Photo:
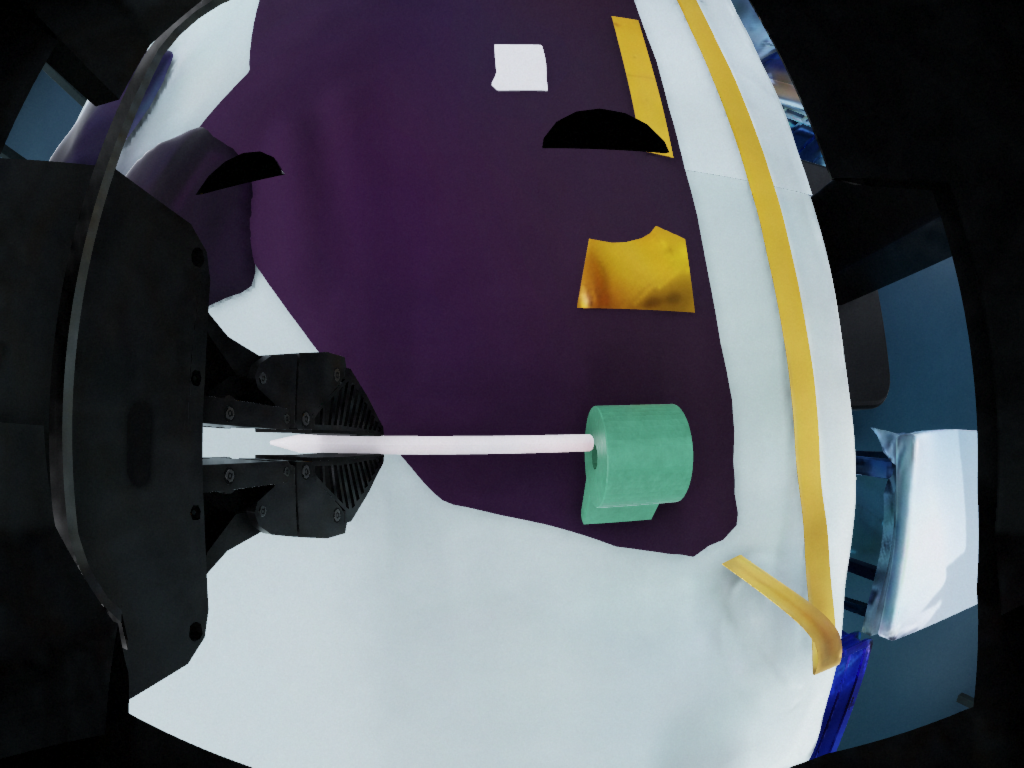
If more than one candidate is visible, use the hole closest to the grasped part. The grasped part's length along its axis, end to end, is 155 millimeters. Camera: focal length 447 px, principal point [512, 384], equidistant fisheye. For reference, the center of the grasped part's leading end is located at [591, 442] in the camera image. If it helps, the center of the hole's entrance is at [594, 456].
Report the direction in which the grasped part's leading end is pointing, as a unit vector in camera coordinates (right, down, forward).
[0.98, 0.01, 0.19]
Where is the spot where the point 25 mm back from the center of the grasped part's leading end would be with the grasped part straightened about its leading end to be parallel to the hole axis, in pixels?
[541, 444]
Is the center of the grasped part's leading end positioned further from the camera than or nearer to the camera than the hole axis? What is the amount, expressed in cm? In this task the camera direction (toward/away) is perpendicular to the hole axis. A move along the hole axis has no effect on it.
Hard to tell from this view: somewhere between 0.30 cm nearer and 0.70 cm further. I'd look again from closer, or from another side.
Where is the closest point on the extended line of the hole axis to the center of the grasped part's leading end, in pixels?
[592, 457]
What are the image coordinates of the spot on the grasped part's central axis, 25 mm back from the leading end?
[542, 443]
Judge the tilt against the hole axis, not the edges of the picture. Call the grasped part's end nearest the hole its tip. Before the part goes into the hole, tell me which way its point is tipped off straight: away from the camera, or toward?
Away
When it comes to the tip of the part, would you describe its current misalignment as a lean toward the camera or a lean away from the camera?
Away
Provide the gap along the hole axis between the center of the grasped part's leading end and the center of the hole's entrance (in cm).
0.10 cm
